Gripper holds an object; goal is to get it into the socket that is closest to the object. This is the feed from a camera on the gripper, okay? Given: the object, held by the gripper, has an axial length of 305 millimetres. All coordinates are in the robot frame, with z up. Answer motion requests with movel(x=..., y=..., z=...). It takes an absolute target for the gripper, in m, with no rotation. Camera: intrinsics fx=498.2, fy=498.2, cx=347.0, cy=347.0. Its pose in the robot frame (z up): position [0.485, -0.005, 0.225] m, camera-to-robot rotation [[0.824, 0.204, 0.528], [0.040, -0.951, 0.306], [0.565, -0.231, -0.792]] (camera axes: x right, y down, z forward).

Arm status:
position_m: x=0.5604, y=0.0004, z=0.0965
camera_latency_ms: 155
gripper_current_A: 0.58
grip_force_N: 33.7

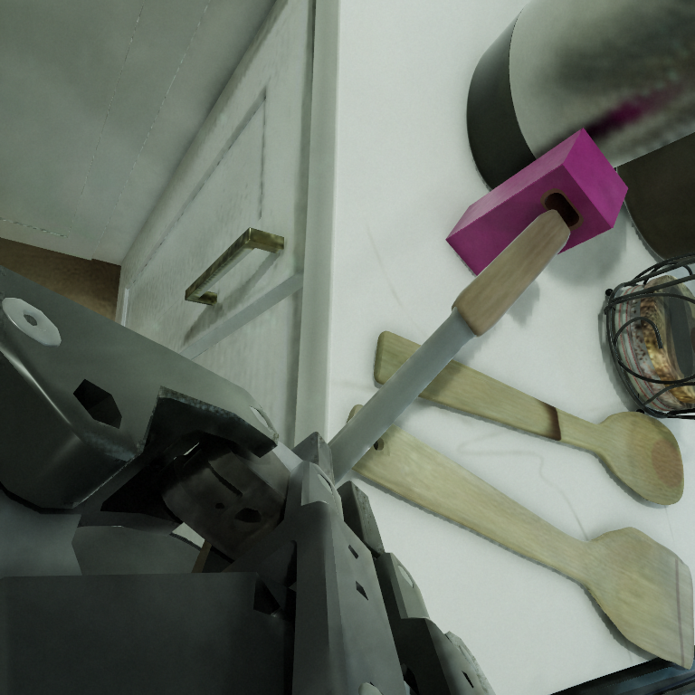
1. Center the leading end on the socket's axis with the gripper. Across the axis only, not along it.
movel(x=0.5576, y=0.0023, z=0.0984)
